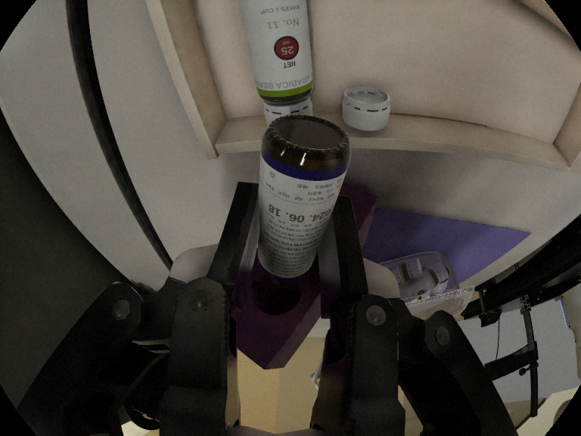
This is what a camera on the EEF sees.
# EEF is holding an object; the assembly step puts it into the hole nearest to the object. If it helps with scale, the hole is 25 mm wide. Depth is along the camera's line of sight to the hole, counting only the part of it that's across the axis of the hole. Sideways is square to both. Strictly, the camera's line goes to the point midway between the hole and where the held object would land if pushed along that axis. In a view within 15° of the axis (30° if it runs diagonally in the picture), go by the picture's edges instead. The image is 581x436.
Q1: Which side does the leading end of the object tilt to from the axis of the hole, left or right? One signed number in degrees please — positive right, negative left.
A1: -15
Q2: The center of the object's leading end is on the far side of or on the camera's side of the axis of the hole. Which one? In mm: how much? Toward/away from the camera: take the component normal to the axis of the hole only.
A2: 6.7 mm to the far side
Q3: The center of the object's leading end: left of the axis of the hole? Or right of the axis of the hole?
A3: Right
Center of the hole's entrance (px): x=275, y=289
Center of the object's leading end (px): x=283, y=267
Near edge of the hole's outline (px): x=286, y=312
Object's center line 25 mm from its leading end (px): x=289, y=236
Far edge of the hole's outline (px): x=266, y=268
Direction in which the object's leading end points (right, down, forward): [-0.12, 0.66, 0.75]
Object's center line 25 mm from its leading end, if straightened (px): x=273, y=241
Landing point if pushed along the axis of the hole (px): x=284, y=271
